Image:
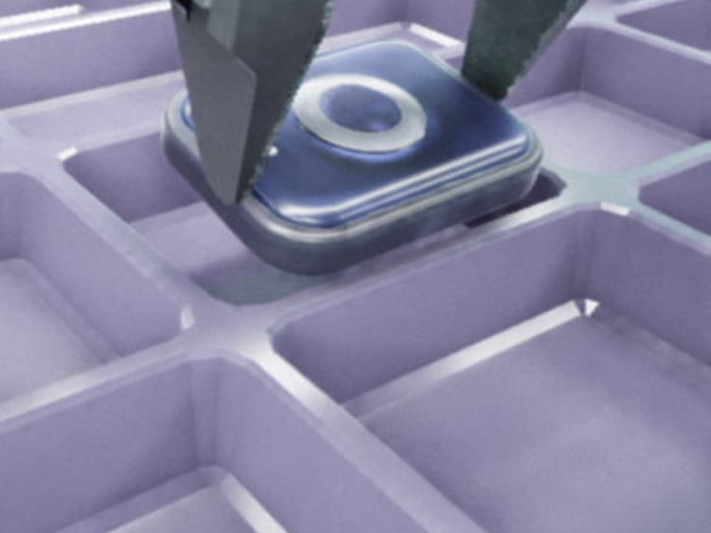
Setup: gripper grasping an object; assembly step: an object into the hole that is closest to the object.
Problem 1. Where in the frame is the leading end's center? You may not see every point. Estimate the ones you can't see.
(347, 165)
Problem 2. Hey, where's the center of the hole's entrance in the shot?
(307, 170)
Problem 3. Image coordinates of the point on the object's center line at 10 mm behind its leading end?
(359, 111)
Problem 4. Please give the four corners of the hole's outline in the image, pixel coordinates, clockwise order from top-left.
(45, 154), (354, 77), (580, 186), (233, 314)
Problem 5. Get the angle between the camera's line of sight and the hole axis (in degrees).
64 deg
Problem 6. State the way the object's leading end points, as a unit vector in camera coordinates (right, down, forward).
[-0.10, 0.78, 0.62]
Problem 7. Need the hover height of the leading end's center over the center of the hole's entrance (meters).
0.0067 m
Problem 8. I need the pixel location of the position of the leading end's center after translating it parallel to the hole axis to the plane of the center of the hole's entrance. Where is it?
(344, 203)
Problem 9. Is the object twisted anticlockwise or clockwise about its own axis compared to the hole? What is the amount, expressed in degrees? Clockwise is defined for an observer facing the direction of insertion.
0 deg
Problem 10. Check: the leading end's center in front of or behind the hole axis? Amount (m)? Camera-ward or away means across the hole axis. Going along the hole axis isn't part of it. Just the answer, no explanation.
In front, 0.0109 m
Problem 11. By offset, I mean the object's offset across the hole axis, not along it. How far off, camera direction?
10.9 mm too close to the camera.
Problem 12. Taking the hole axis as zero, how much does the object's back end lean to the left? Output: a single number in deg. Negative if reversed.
-6
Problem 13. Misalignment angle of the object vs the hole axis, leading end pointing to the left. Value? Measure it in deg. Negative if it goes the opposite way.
6
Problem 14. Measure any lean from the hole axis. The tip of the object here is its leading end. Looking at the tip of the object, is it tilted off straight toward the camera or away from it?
Away
